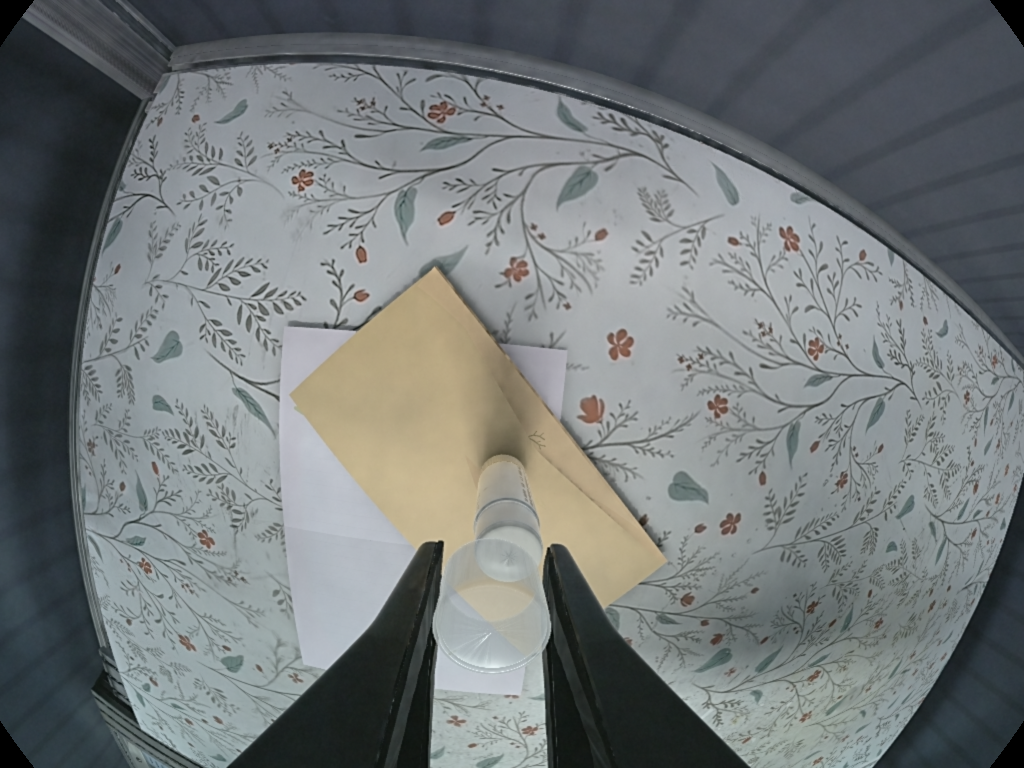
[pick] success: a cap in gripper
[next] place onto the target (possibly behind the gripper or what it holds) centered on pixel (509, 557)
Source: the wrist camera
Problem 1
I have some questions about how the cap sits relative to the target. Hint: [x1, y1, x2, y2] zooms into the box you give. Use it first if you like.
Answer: [370, 460, 610, 700]
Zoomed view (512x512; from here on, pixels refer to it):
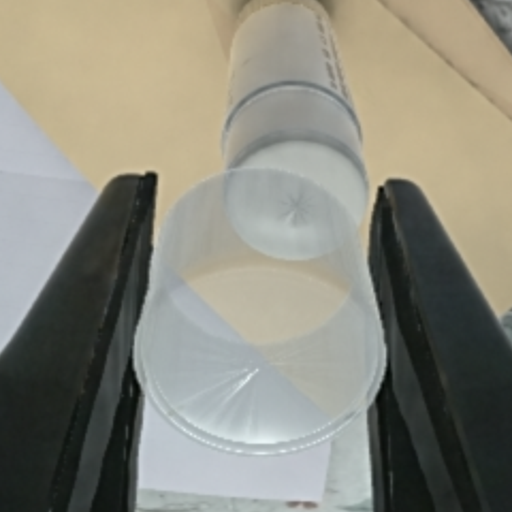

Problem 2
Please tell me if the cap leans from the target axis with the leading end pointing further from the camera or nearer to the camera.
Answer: further

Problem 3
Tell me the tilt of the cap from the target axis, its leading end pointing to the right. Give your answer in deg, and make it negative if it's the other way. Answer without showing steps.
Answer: -0.5

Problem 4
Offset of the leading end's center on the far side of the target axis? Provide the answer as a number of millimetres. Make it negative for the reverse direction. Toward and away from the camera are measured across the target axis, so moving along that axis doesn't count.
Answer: -7

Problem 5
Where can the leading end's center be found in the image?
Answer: (258, 260)

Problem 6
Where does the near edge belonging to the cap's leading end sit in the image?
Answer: (254, 165)

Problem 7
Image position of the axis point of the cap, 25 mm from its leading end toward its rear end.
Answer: (260, 365)

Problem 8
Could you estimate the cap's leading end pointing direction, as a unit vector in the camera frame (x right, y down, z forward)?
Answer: [-0.05, 0.02, 1.00]

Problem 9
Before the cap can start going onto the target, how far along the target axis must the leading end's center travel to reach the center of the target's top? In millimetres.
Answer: 27 mm

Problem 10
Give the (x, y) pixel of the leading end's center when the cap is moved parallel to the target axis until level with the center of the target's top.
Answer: (259, 168)

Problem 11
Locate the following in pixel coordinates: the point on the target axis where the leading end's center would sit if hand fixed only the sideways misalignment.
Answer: (305, 304)

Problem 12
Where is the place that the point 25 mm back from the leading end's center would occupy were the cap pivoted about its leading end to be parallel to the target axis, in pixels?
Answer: (259, 384)

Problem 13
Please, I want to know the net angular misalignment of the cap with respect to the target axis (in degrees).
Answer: 5.6°
